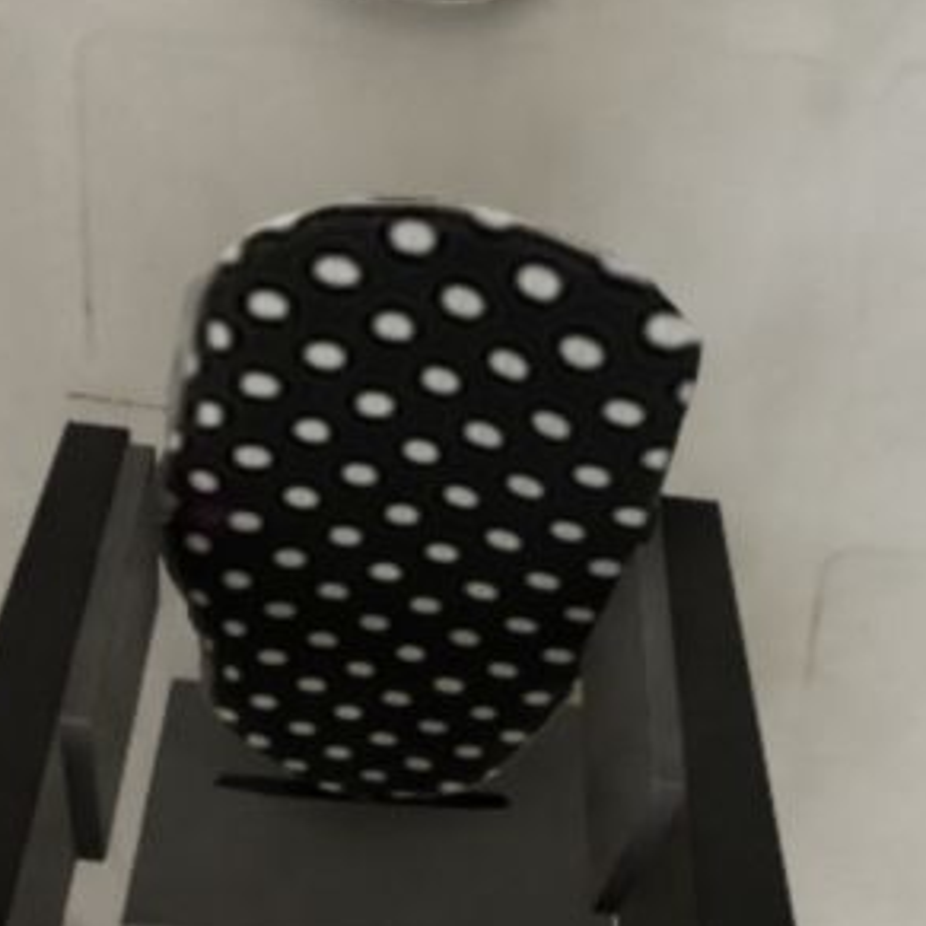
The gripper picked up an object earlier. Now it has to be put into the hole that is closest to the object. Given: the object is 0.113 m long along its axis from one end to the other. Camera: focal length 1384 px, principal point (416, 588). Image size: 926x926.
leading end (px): (360, 792)
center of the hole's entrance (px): (362, 792)
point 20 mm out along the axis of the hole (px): (363, 720)
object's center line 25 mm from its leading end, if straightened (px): (361, 695)
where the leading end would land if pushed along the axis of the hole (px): (359, 827)

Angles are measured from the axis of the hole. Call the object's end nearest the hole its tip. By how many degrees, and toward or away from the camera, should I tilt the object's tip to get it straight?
7 degrees, toward the camera.

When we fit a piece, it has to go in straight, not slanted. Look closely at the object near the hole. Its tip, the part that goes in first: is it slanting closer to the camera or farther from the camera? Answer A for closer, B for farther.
B

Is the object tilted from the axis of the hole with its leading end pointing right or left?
left

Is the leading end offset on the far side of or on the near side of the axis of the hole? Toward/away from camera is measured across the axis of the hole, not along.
near side

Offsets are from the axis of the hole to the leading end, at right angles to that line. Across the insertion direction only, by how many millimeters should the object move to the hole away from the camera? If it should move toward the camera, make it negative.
+6.3 mm
